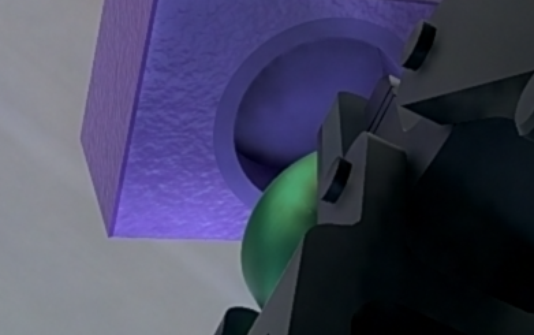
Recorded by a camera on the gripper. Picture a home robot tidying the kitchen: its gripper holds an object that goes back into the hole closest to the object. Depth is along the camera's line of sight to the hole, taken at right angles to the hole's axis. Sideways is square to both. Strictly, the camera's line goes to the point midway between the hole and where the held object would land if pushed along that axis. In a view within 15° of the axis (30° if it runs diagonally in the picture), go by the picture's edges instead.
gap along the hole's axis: 36 mm
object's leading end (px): [335, 231]
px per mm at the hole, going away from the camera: 4.6
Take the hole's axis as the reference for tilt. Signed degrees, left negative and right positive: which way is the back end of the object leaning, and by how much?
+4°
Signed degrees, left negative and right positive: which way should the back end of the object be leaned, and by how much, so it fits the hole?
-4°
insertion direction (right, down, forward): [-0.31, -0.36, 0.88]
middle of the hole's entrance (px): [324, 123]
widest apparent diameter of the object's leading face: 208 px
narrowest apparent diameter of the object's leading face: 157 px
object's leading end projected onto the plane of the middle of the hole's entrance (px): [270, 126]
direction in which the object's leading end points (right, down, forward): [-0.39, -0.37, 0.84]
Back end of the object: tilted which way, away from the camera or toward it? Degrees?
Away from the camera, 4°
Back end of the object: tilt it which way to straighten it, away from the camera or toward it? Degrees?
Toward the camera, 4°
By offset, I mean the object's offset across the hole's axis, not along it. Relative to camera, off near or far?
Near
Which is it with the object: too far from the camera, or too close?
Too close to the camera, 6 mm.
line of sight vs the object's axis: 41 deg
